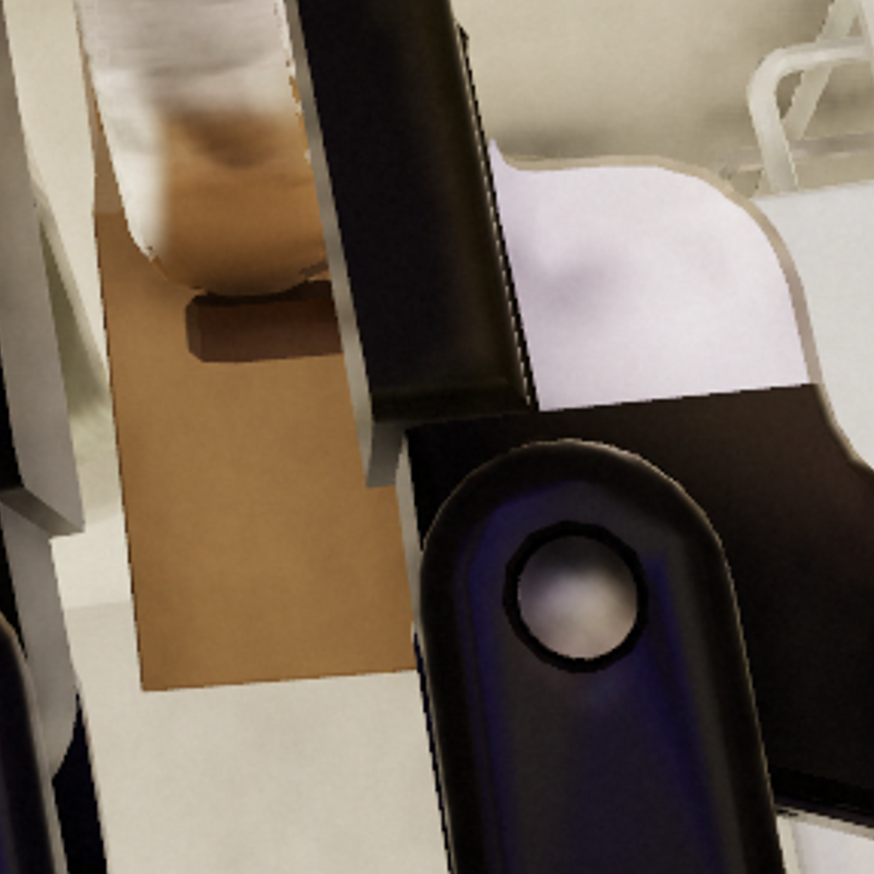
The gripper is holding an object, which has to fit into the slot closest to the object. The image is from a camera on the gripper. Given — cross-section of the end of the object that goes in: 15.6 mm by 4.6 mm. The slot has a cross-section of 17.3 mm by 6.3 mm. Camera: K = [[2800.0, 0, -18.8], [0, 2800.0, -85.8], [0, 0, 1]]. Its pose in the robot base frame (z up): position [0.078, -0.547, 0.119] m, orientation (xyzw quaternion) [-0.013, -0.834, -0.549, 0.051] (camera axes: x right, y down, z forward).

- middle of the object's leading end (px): [252, 276]
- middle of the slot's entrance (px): [291, 320]
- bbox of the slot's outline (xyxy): [184, 277, 399, 363]
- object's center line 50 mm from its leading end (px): [204, 77]
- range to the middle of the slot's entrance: 23.1 cm
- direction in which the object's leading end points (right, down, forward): [0.15, 0.37, 0.92]
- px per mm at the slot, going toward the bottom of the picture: 12.0
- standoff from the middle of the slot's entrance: 0.004 m
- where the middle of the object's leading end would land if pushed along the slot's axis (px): [250, 264]
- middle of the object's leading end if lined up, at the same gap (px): [294, 333]
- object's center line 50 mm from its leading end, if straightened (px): [285, 475]
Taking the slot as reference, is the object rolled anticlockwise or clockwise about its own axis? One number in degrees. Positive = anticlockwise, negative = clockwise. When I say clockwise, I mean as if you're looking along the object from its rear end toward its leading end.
0
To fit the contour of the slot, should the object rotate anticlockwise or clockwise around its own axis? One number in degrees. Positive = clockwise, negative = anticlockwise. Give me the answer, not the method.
0
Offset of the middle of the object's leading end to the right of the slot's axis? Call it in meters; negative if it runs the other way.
-0.003
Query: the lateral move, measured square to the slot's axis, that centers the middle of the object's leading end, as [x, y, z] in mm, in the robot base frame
[-3.0, 2.0, 4.4]
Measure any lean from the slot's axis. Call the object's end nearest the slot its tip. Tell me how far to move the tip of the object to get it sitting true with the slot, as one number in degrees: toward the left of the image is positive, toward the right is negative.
6°
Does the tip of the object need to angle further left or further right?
Further left
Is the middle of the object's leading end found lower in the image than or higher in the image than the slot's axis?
higher
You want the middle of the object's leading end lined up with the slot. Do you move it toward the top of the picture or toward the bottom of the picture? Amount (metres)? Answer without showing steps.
down, 0.005 m
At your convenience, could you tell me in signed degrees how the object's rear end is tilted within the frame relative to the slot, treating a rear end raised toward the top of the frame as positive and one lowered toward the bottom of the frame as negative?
+29°
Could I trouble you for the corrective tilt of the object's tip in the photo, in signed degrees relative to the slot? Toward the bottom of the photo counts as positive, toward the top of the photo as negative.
-29°
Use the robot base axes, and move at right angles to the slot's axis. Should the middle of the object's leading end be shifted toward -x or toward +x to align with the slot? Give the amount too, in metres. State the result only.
-x, 0.003 m
